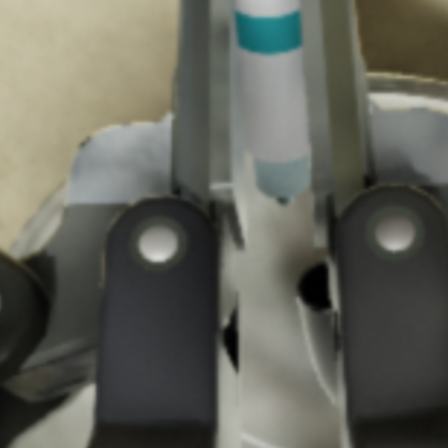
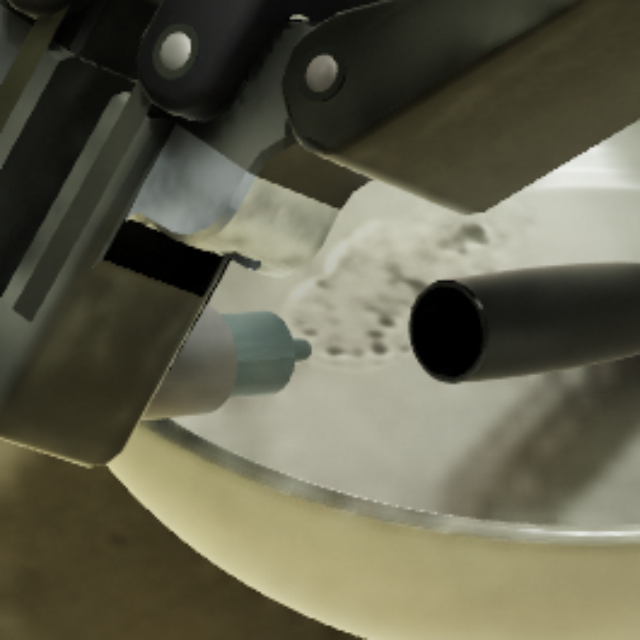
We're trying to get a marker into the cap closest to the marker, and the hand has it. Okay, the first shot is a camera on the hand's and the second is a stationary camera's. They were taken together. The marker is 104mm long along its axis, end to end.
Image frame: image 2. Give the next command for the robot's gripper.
Swing the marker's rear end 4.5 degrees toward the camera, pivoting on its leading end. Move the marker 5.3 mm away from the camera. Then push it straight in.
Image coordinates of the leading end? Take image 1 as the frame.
(285, 203)
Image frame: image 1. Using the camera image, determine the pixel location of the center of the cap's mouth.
(327, 285)
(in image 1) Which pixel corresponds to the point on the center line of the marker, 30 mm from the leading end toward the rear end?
(274, 69)
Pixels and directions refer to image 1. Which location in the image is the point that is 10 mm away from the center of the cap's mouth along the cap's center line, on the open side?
(322, 256)
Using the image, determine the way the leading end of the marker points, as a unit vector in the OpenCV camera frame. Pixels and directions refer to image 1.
[0.07, 0.80, 0.60]
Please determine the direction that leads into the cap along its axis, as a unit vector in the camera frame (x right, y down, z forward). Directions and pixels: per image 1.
[0.15, 0.78, 0.60]
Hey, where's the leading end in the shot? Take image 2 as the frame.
(308, 349)
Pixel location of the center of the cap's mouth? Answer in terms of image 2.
(446, 332)
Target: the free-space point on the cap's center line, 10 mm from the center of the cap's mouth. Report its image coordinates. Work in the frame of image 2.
(391, 339)
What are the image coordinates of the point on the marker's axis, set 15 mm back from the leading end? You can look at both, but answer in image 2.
(210, 357)
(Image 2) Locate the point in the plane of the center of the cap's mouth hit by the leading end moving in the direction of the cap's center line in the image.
(481, 326)
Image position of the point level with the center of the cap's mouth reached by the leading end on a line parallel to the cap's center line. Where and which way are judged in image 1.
(305, 300)
